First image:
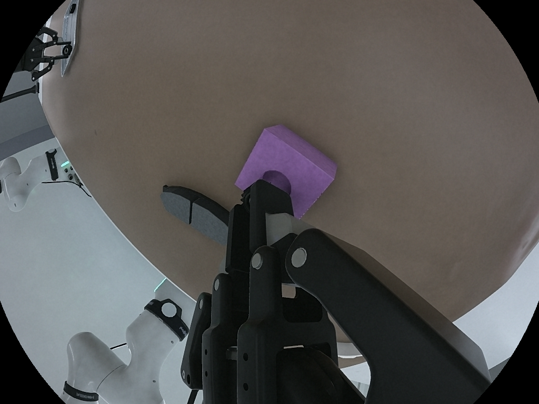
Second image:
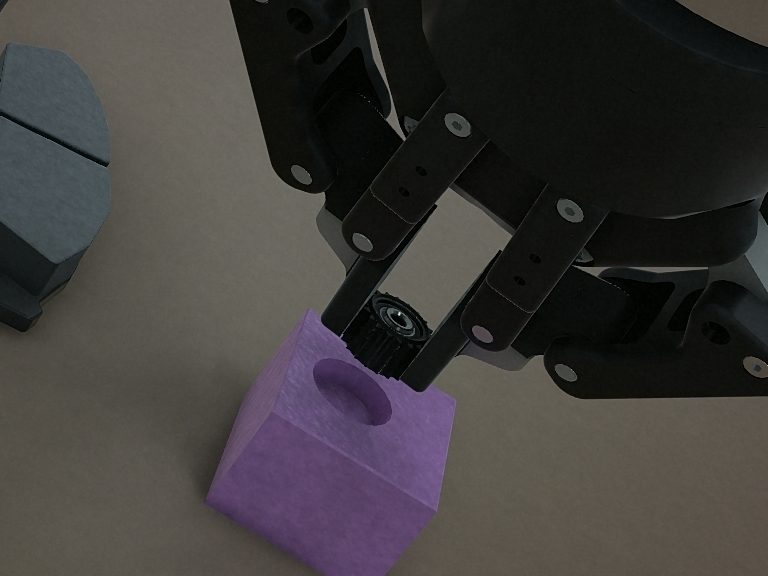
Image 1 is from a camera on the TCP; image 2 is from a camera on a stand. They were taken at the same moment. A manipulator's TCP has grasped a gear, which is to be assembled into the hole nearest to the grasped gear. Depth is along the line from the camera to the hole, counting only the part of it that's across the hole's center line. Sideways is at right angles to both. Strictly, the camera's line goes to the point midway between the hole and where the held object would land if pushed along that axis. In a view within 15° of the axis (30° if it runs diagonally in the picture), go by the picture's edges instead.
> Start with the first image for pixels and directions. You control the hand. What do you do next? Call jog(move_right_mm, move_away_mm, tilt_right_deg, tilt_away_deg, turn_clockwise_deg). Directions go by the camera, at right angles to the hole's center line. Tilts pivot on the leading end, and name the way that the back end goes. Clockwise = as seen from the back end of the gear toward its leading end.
jog(0.1, -1.6, 1, 0, 0)
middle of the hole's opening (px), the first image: (274, 187)
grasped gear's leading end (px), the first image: (265, 196)
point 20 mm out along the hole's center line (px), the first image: (260, 201)
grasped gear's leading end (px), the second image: (373, 352)
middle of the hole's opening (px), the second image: (352, 391)
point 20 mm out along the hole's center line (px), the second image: (398, 331)
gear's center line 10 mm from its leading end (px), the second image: (397, 321)
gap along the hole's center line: 12 mm
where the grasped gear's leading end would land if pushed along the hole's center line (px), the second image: (347, 387)
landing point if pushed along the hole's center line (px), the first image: (272, 188)
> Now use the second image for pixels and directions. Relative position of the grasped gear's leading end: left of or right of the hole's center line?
left
